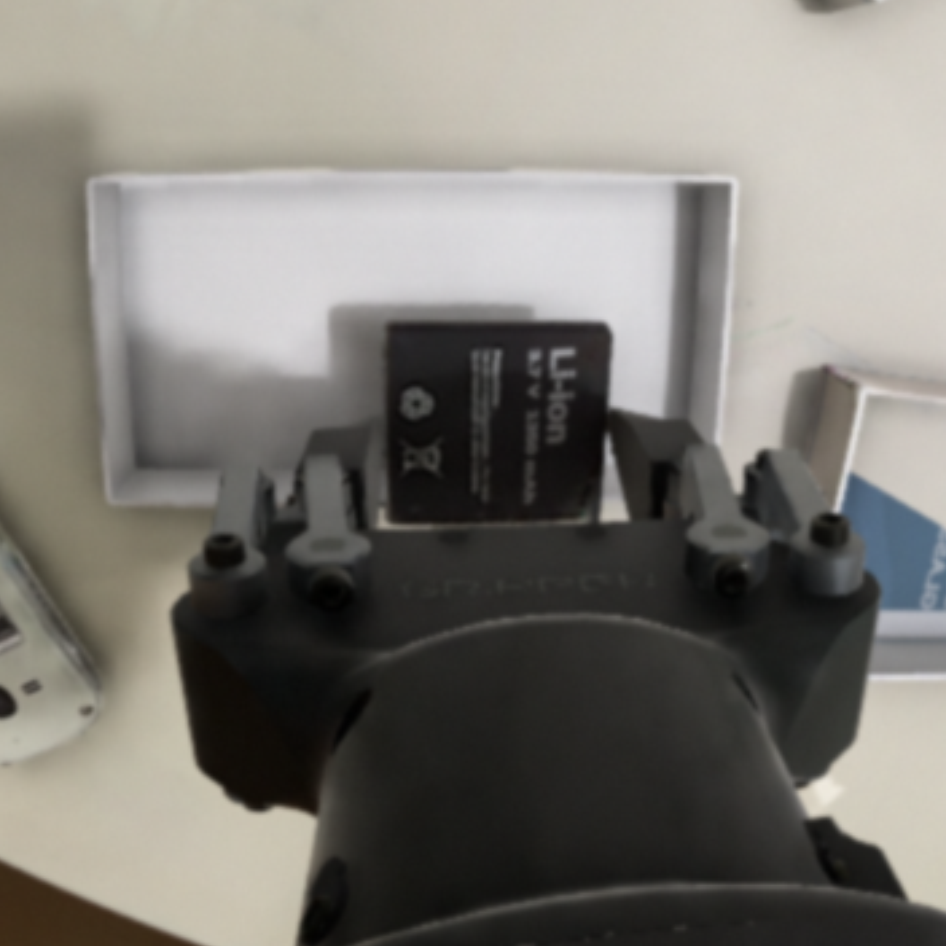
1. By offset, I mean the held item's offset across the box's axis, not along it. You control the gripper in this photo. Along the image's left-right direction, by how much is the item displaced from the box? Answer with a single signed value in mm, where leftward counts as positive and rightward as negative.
-19 mm
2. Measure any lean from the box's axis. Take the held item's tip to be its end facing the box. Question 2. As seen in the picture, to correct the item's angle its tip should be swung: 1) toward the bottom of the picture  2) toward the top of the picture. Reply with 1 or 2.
1
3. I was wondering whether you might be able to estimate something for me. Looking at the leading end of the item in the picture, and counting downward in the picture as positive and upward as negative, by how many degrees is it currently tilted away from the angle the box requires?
-6°
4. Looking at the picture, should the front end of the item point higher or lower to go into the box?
lower
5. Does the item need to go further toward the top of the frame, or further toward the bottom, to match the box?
Further toward the top
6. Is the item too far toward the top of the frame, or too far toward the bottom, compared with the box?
Too far toward the bottom
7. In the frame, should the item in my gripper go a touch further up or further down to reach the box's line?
up
